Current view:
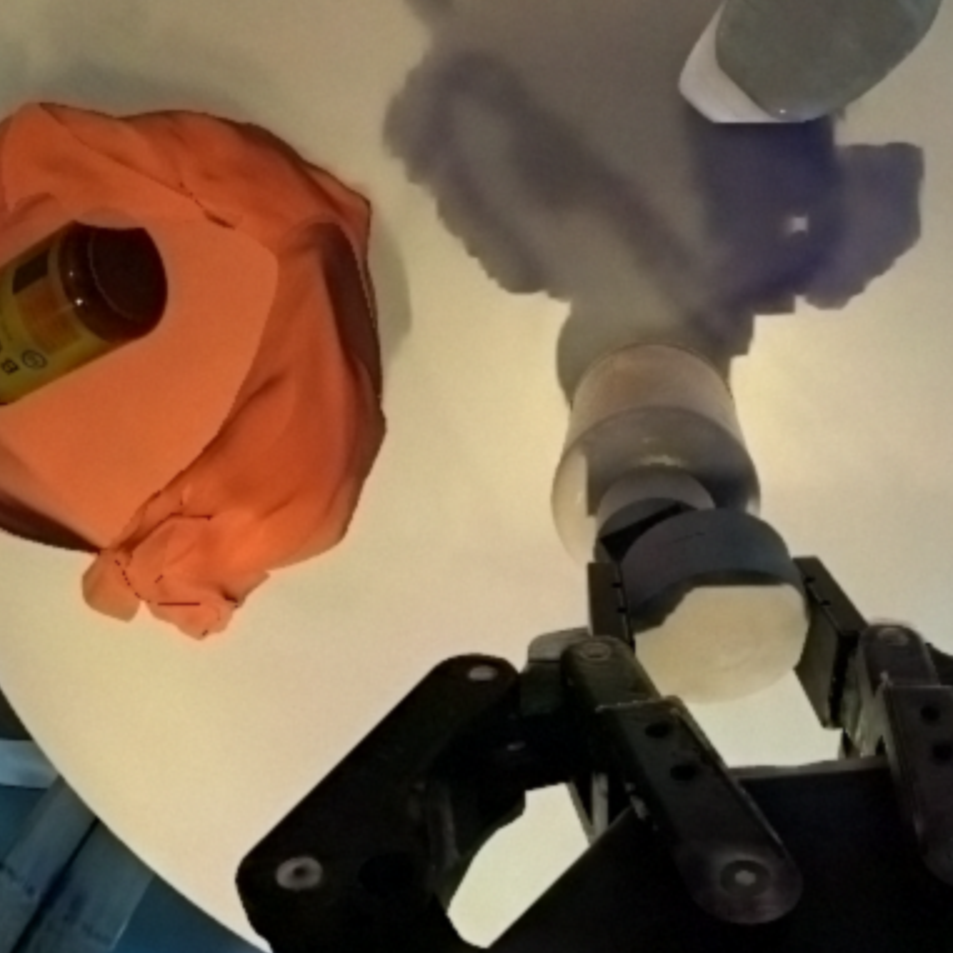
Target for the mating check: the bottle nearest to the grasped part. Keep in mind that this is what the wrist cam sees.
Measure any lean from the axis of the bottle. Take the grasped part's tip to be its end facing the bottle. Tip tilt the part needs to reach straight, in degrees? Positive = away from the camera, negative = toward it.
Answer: +10°
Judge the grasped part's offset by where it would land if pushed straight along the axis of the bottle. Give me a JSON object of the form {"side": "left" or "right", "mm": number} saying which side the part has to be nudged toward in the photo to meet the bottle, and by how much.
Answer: {"side": "left", "mm": 10}
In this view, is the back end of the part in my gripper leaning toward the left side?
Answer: No
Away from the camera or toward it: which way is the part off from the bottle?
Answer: toward
